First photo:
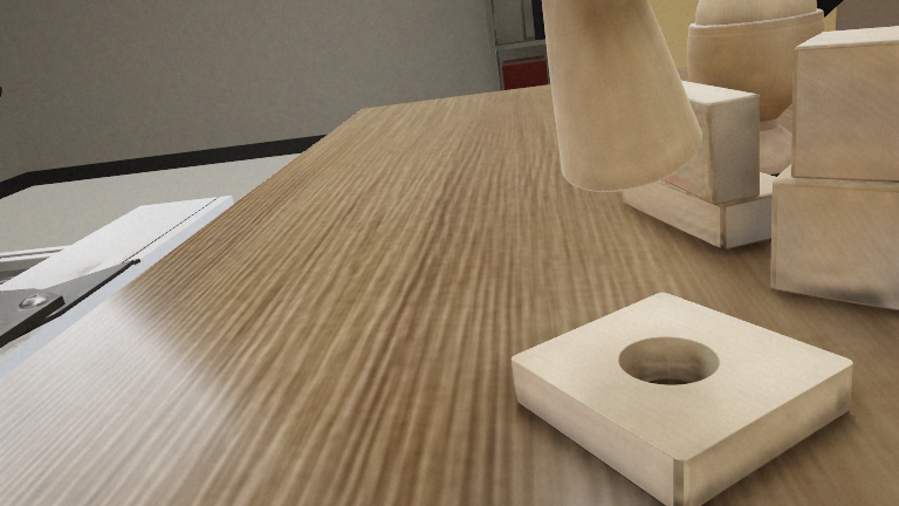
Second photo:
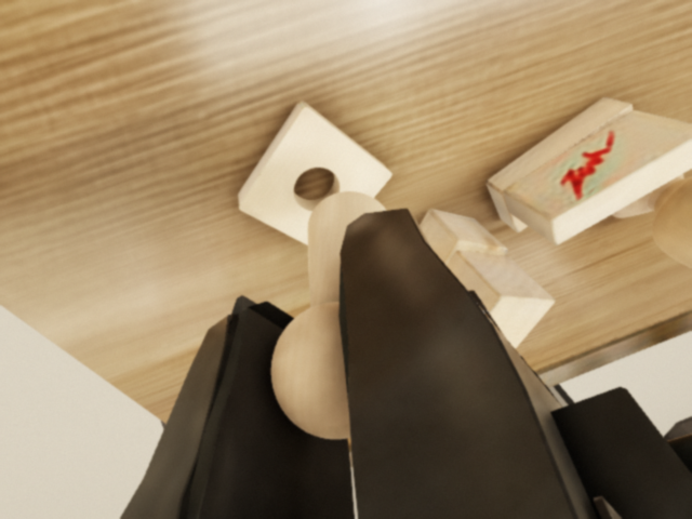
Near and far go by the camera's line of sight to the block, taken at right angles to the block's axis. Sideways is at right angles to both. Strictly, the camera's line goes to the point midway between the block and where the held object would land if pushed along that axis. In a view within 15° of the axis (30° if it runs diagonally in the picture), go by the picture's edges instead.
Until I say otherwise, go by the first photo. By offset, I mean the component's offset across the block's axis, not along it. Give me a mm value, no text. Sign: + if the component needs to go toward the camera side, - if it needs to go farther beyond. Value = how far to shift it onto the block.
2.9
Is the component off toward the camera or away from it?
away
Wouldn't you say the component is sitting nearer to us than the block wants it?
No
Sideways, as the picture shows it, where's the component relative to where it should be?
Too far left
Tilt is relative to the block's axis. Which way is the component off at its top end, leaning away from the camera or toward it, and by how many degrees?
Toward the camera, 17°
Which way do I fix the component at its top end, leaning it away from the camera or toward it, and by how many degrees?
Away from the camera, 17°
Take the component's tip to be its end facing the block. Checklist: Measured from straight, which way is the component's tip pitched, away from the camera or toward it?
The tip is pitched 17° away from the camera.
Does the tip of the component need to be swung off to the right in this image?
No.
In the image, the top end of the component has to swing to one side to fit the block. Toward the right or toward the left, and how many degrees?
Toward the right, 9°
